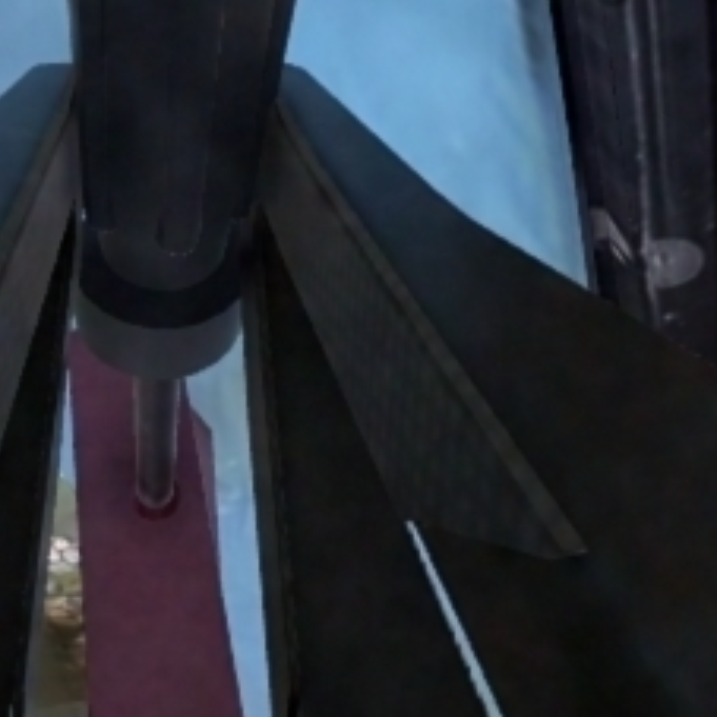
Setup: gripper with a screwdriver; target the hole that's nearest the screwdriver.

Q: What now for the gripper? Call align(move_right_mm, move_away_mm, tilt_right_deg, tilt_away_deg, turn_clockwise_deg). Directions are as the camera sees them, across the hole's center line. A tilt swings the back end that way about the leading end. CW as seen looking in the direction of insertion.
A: align(0.2, 0.4, -1, -2, 0)
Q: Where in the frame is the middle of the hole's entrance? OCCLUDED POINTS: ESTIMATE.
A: (156, 495)
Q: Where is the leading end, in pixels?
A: (155, 493)
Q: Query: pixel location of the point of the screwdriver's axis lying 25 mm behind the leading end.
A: (159, 421)
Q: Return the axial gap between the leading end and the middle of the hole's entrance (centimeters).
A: 0.21
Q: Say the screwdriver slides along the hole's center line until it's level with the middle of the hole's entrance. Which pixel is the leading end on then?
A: (154, 498)
